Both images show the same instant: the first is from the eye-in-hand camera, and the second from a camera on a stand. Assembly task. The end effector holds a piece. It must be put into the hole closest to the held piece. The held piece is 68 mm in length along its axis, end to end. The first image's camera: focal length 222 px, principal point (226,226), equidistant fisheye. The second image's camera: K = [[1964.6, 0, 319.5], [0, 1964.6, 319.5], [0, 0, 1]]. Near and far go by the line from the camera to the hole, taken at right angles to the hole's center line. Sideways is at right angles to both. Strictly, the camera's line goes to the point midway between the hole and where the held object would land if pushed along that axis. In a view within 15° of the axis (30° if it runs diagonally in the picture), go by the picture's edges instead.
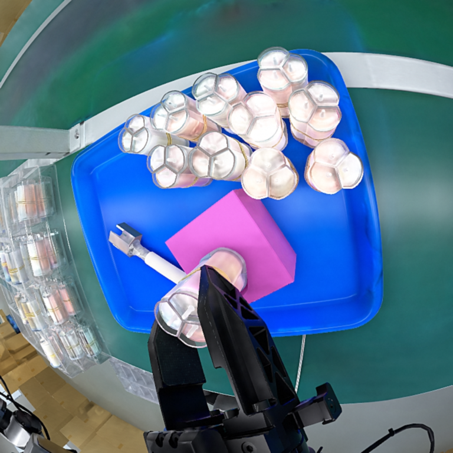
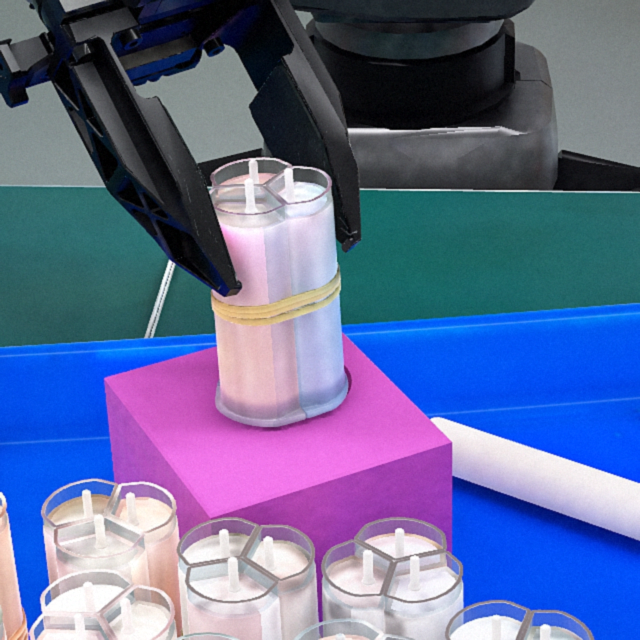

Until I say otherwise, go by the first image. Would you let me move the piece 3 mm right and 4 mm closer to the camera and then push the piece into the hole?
No. That move goes the wrong way. Shift the piece 3 mm right and 4 mm farther from the camera. Then push it straight in.
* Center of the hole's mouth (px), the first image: (224,277)
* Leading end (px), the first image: (223,271)
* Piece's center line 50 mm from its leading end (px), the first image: (195,307)
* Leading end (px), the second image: (279,390)
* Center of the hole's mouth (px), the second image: (282,382)
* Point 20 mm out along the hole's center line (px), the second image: (279,321)
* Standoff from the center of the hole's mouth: 1 mm
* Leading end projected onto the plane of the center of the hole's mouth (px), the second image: (279,392)
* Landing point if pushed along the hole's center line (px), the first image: (223,271)
